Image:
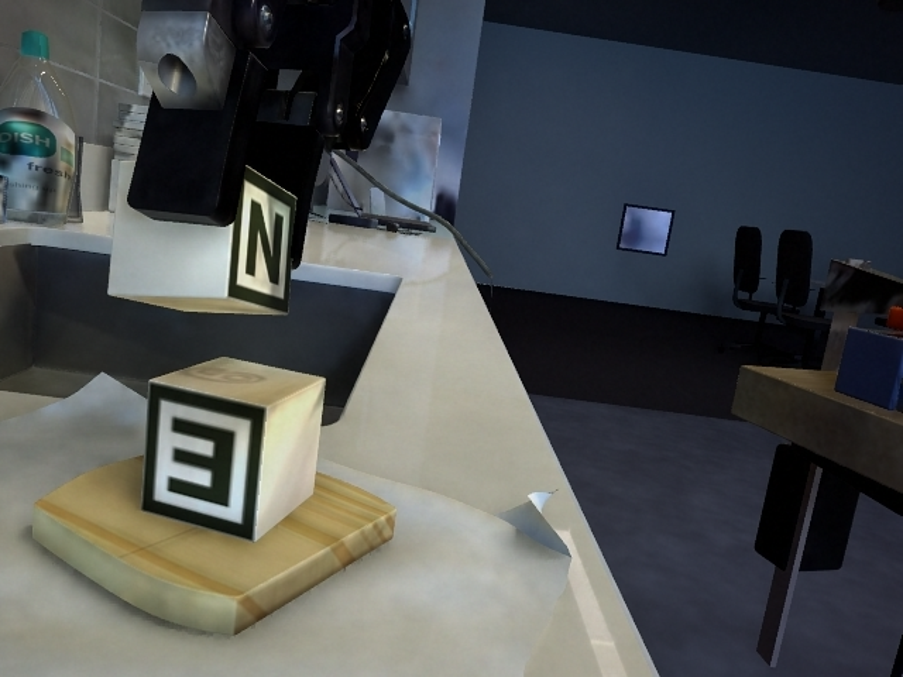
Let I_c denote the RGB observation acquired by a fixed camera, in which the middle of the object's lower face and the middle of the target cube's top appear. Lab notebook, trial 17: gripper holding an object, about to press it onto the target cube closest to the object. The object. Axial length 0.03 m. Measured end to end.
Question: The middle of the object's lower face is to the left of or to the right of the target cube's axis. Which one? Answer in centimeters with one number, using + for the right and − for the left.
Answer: -1.00
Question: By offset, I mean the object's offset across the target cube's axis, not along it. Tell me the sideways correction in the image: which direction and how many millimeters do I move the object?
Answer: Right, 10.0 mm
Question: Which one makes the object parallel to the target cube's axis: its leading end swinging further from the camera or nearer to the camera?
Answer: further
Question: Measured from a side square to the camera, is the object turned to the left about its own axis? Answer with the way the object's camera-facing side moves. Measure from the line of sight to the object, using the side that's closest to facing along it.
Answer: yes
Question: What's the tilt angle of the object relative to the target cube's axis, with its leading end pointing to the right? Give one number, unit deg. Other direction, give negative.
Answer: 0
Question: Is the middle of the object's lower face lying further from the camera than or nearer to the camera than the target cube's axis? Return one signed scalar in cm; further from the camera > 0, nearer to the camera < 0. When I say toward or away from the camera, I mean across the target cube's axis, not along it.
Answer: +1.06
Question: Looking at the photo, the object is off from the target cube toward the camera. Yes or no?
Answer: No
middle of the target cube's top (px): (242, 378)
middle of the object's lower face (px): (203, 306)
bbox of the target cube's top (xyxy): [145, 355, 328, 406]
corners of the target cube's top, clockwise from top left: (145, 378), (222, 355), (328, 377), (268, 406)
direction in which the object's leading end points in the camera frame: [-0.06, 1.00, -0.08]
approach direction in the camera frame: [-0.14, 0.97, 0.18]
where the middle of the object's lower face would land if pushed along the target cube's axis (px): (199, 363)
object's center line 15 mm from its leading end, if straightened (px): (208, 242)
